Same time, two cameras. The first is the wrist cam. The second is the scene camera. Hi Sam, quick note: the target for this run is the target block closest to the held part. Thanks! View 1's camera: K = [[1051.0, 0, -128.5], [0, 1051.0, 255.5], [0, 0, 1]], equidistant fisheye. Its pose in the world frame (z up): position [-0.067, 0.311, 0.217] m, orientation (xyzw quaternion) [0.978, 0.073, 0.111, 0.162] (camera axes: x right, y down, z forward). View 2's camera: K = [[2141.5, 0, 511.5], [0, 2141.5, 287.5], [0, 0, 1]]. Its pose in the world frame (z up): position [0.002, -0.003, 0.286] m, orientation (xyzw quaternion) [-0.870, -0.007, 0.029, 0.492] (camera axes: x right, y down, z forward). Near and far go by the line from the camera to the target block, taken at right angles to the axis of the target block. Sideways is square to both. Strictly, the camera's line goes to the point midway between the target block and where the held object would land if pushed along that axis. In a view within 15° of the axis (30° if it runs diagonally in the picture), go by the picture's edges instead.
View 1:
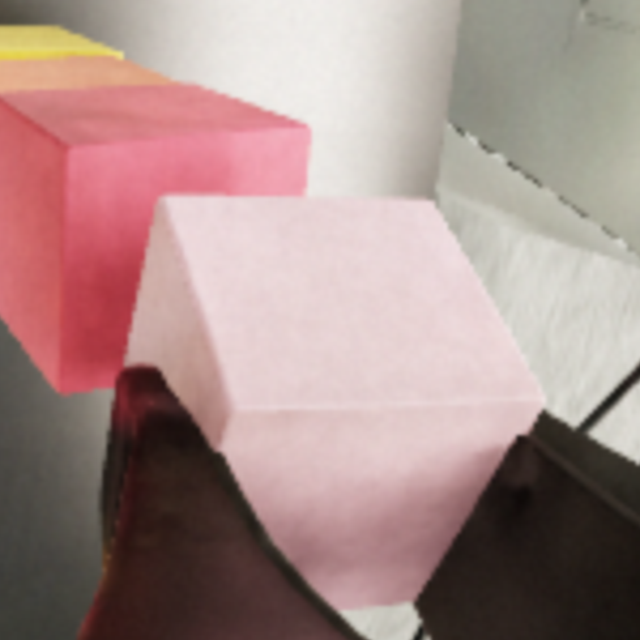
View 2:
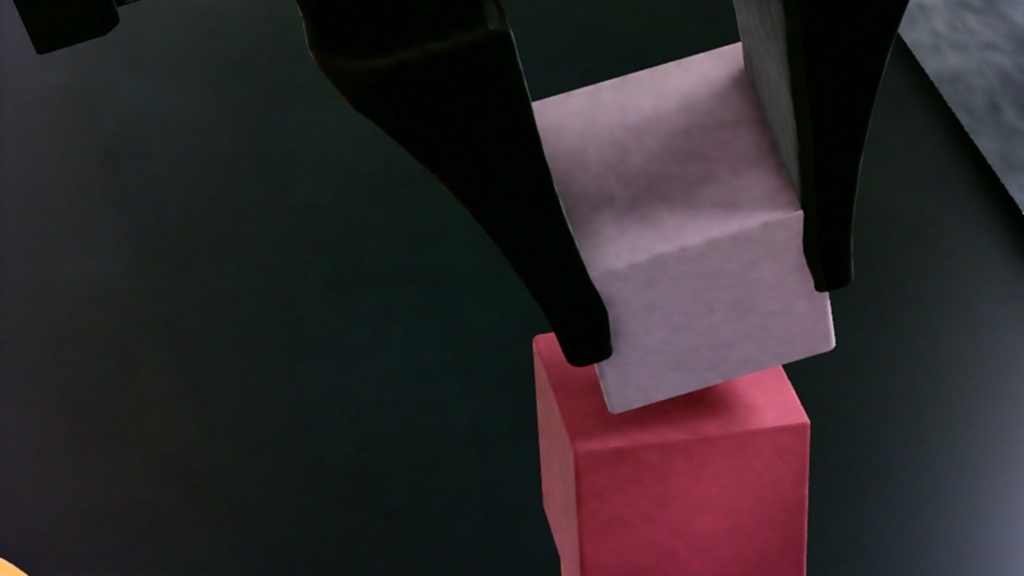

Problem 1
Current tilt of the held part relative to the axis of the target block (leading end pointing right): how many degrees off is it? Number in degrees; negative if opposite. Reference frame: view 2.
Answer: +8
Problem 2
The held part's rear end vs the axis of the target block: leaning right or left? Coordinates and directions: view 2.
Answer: Left
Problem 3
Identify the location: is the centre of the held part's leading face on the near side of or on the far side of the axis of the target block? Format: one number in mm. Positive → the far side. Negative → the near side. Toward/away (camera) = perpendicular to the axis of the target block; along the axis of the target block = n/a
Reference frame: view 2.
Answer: -1
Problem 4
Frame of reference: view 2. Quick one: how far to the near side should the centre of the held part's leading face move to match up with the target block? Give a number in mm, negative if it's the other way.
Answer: -1
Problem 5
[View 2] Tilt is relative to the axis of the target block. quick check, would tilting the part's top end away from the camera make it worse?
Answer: no
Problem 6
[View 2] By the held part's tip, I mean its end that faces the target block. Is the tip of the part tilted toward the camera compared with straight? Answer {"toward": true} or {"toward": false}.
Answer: {"toward": false}
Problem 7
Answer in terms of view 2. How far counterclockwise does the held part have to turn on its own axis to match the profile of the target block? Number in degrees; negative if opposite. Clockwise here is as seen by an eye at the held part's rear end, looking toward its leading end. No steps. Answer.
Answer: 0
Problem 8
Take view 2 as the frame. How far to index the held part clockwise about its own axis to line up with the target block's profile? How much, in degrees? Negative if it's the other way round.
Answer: 0
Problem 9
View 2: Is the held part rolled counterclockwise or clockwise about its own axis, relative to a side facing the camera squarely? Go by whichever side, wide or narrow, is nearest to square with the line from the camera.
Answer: Counterclockwise
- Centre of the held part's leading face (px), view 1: (268, 308)
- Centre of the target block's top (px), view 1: (189, 261)
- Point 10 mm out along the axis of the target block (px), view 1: (225, 288)
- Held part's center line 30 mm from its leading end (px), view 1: (338, 497)
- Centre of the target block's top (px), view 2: (666, 372)
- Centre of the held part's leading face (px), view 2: (693, 296)
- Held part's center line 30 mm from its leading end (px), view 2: (665, 167)
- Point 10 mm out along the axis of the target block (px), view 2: (665, 318)
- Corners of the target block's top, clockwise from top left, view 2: (529, 328), (750, 300), (813, 420), (571, 453)
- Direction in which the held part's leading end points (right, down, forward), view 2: [0.20, 0.61, 0.76]
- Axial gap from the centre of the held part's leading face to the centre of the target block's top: 14 mm
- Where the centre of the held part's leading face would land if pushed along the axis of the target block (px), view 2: (693, 374)
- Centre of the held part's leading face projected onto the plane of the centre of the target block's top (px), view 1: (214, 269)
